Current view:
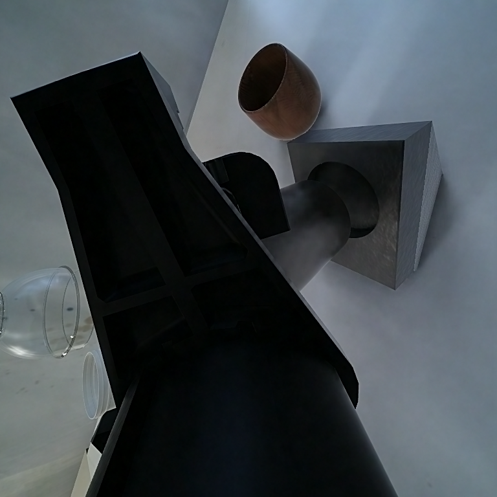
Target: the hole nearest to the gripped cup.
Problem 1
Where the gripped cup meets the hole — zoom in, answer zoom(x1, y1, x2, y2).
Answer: zoom(240, 120, 410, 290)
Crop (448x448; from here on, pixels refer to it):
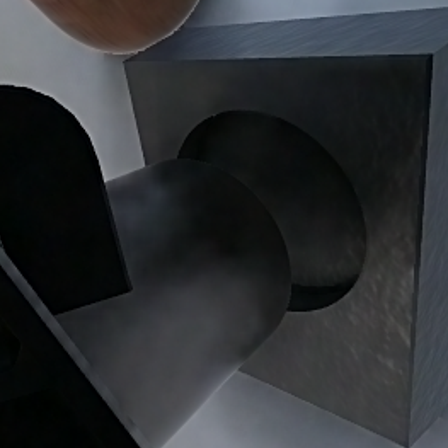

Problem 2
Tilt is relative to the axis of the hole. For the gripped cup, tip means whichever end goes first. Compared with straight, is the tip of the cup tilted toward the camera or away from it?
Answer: The tip is tilted 10° away from the camera.

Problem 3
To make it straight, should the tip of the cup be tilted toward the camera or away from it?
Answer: The tip should be tilted 10° toward the camera.

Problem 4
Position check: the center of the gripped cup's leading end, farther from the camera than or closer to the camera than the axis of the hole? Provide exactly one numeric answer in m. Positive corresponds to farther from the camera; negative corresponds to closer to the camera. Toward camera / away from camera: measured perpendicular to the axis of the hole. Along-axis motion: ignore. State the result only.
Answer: 0.012

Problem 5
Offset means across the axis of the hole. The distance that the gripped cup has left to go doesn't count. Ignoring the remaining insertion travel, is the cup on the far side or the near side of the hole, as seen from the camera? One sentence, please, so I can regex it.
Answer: It is on the far side.

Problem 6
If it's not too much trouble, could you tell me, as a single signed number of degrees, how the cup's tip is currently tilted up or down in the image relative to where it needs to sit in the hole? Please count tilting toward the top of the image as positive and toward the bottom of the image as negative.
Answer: -2°
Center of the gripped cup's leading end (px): (196, 258)
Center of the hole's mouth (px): (257, 218)
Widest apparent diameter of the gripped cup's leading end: 206 px
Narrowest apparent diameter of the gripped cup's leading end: 156 px
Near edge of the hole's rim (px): (336, 160)
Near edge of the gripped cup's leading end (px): (269, 205)
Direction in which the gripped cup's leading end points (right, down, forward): [0.75, -0.46, 0.47]
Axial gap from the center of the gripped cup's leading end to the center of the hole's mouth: 0.016 m
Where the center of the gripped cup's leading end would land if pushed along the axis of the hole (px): (232, 232)
